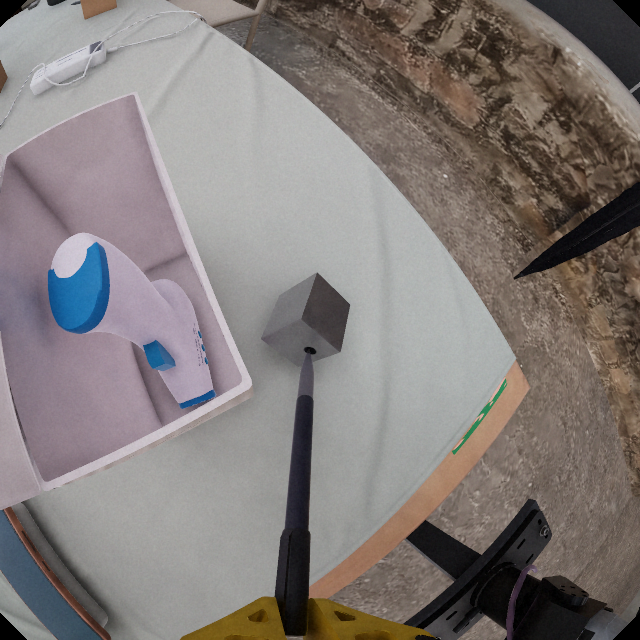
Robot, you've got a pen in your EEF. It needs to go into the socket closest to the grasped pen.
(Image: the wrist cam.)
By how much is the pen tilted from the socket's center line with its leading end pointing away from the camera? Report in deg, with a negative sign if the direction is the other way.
18
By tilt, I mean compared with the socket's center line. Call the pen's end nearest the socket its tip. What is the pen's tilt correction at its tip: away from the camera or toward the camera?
The tip needs 18° toward the camera.
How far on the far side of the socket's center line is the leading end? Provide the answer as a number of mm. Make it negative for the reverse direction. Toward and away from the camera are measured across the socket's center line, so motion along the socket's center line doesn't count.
-4.9
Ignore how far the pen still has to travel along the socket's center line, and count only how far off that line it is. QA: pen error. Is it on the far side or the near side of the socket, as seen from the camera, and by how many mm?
Near side, 4.9 mm
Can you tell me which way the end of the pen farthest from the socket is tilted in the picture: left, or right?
Right
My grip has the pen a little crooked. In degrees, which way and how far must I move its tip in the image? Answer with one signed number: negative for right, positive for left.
-7°
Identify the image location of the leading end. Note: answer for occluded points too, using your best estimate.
[308, 349]
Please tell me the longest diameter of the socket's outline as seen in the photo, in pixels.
12 px
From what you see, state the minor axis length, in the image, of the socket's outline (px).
7 px
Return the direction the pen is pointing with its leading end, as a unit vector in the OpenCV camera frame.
[0.02, -0.53, 0.85]
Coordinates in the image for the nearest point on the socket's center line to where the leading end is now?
[309, 354]
